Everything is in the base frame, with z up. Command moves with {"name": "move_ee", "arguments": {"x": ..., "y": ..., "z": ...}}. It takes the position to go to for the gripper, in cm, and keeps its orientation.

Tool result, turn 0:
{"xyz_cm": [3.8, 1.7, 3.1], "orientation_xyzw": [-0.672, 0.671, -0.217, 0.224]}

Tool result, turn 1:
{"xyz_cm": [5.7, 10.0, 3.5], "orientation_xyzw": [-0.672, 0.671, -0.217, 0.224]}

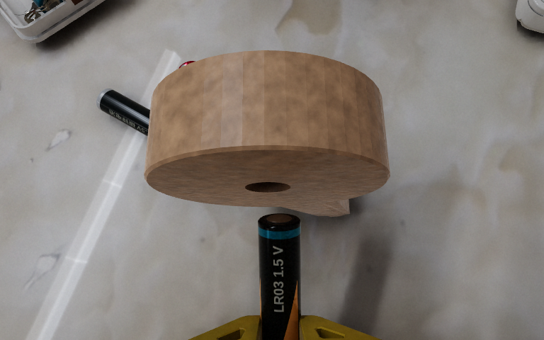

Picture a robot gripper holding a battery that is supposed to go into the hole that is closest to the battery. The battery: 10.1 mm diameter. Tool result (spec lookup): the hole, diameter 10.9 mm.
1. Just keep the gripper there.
{"name": "move_ee", "arguments": {"x": 5.7, "y": 10.0, "z": 3.5}}
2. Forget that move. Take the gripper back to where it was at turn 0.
{"name": "move_ee", "arguments": {"x": 3.8, "y": 1.7, "z": 3.1}}
